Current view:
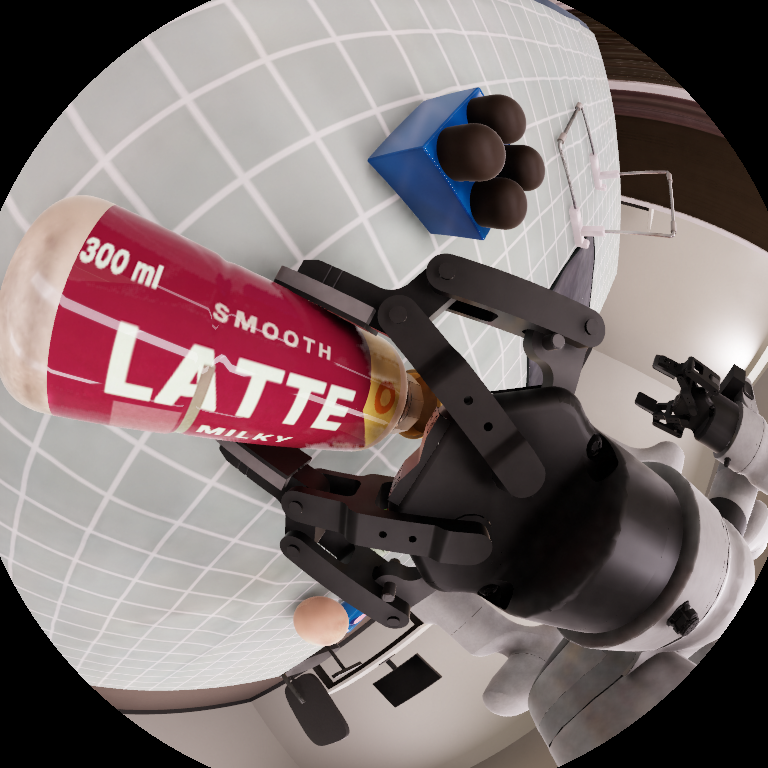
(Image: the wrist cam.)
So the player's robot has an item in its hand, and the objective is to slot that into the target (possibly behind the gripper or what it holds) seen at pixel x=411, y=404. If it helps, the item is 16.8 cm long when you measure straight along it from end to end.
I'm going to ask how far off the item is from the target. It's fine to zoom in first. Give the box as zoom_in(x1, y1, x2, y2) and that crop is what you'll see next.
zoom_in(160, 220, 510, 570)
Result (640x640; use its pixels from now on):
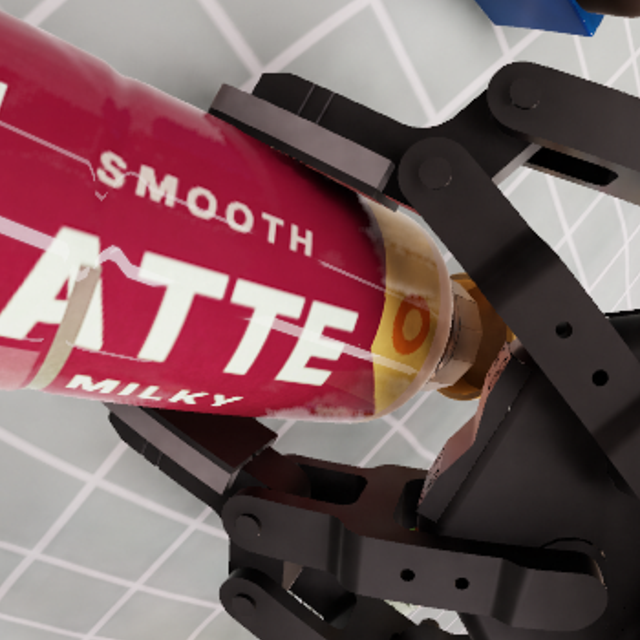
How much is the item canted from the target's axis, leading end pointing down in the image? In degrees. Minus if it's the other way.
8
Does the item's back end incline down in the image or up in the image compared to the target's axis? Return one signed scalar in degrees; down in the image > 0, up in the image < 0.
-8
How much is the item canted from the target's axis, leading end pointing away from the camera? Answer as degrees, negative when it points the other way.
11
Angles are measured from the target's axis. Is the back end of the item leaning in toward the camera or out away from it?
toward
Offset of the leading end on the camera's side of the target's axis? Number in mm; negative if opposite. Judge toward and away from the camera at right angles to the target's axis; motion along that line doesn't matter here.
-3
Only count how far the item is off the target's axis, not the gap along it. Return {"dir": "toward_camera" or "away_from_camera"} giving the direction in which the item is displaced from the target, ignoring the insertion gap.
{"dir": "away_from_camera"}
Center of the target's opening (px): x=459, y=336
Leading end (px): x=431, y=333
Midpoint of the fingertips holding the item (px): x=179, y=250
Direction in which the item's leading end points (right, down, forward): [0.56, 0.20, 0.80]
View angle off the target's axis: 40°
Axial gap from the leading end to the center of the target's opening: 10 mm
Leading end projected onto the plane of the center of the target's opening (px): x=452, y=334
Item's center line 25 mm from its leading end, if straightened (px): x=369, y=332
